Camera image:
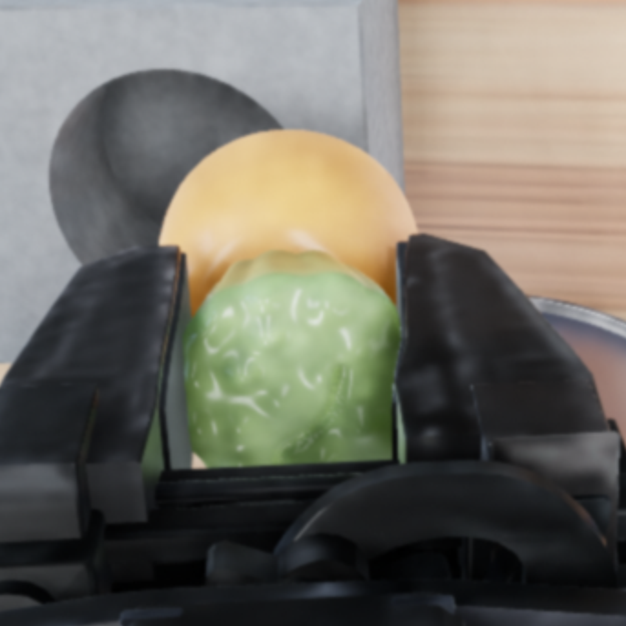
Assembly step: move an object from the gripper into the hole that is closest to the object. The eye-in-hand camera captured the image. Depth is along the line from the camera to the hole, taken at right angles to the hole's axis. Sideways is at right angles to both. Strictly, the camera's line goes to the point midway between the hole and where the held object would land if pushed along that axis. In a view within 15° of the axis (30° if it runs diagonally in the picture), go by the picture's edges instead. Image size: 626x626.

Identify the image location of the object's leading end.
(289, 244)
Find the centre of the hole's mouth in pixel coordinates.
(177, 199)
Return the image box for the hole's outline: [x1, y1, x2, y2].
[48, 69, 311, 318]
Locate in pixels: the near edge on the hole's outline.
(233, 86)
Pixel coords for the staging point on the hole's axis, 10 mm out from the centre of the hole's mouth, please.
(160, 225)
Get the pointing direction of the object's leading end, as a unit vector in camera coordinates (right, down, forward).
[-0.04, -0.40, 0.92]
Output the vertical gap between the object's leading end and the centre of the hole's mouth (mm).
14 mm
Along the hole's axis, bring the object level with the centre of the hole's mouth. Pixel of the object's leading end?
(304, 207)
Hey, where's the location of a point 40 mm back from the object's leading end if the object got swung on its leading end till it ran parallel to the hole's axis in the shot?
(228, 391)
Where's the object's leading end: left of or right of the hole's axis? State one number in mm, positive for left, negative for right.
-18
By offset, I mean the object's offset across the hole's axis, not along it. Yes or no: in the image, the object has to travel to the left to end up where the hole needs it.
Yes
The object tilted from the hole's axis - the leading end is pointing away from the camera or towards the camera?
Away
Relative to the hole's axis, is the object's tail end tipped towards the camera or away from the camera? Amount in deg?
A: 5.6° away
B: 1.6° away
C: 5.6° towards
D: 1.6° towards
C
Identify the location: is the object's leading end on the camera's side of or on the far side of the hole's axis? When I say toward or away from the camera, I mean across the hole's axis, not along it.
Camera's side
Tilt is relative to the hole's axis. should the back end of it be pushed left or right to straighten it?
left
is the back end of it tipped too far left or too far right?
right
